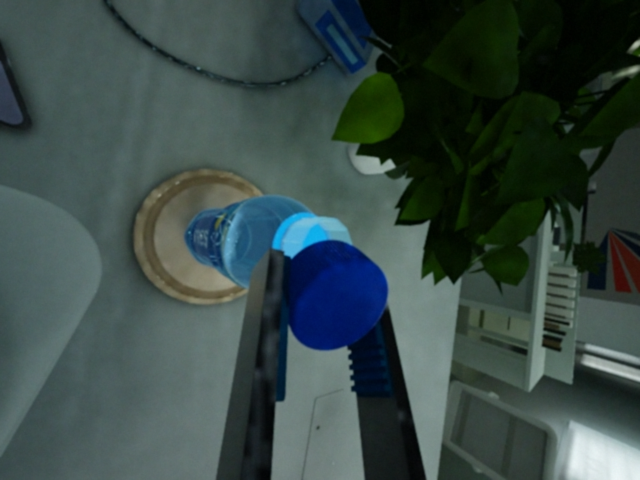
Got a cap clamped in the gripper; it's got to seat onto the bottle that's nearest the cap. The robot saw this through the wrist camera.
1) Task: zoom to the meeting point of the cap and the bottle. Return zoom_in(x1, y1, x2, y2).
zoom_in(180, 150, 410, 380)
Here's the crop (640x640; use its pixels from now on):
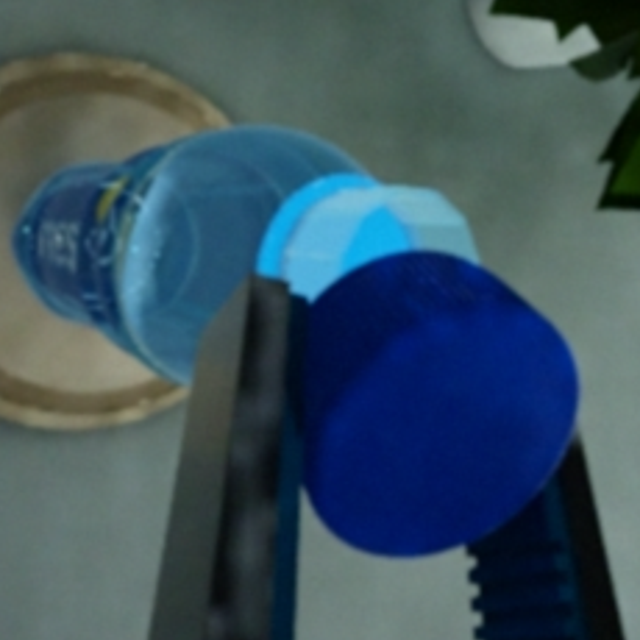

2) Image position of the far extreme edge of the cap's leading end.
(493, 387)

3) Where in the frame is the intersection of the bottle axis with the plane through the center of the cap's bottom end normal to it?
(450, 288)

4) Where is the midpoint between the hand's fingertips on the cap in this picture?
(390, 348)

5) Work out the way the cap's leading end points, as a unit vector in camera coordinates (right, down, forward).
[-0.37, -0.37, 0.85]

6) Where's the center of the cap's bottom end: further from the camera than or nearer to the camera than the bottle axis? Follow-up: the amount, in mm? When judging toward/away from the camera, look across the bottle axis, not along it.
8.0 mm nearer

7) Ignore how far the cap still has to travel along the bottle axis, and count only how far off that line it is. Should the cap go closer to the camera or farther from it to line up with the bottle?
Farther

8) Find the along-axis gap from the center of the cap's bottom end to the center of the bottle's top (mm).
9.8

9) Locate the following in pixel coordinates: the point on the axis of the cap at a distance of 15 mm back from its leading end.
(440, 421)

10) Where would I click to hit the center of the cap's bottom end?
(399, 364)

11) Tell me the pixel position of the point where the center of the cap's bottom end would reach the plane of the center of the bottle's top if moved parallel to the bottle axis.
(362, 353)

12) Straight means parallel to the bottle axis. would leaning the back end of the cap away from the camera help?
yes

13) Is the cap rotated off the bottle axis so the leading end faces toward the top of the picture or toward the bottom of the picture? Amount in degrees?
22° up

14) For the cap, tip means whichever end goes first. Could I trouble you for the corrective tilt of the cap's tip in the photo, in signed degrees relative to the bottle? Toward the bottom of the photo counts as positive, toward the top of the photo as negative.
+22°

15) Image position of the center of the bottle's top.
(412, 283)

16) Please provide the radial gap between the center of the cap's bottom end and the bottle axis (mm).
16.0
